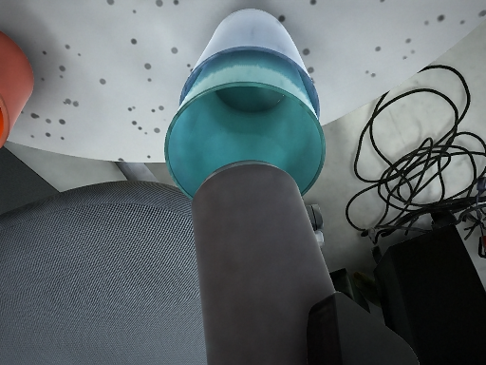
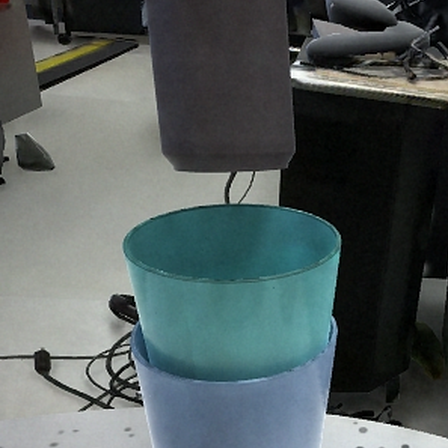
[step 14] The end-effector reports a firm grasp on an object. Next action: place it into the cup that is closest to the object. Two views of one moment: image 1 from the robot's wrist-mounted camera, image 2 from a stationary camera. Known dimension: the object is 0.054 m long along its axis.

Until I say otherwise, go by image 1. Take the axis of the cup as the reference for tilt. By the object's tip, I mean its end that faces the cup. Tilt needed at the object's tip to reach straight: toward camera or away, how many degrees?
Away, 9°

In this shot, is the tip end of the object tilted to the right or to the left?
It's tilted to the left.

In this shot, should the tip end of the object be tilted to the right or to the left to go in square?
It should be tilted to the right.

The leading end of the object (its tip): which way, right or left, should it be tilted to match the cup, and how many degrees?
Right, 12°
